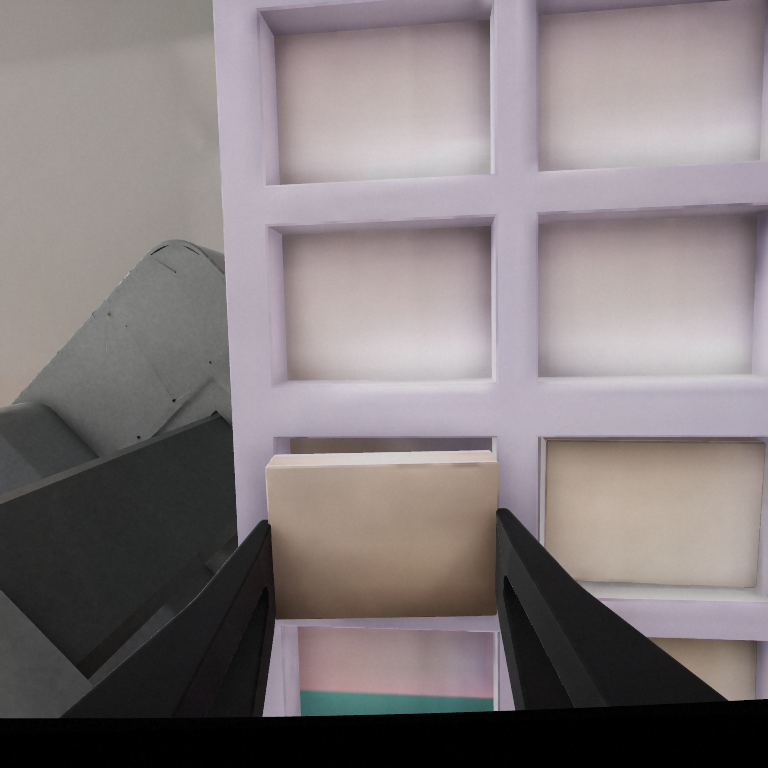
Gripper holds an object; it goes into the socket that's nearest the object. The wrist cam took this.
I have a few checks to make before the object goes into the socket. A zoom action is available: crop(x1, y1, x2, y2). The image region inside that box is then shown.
crop(170, 300, 590, 720)
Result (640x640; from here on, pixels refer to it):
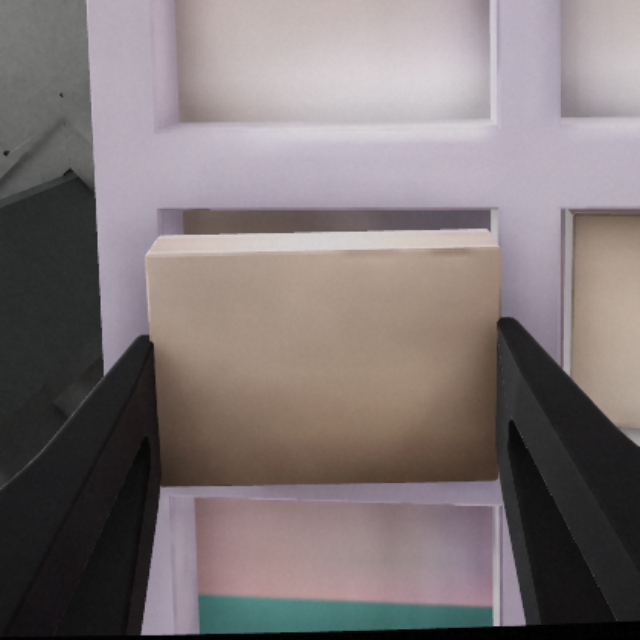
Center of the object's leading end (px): (325, 343)
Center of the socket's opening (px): (328, 330)
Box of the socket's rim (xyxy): [158, 208, 500, 452]
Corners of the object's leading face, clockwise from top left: (157, 235), (489, 228), (487, 448), (170, 453)
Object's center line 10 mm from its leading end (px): (325, 371)
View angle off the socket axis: 20 deg
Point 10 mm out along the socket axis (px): (322, 351)
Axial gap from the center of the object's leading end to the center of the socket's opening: 5.5 mm
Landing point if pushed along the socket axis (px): (329, 332)
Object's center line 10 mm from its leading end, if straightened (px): (318, 366)
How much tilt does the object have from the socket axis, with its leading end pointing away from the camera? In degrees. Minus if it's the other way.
-2
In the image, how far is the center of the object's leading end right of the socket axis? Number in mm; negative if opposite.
0.2
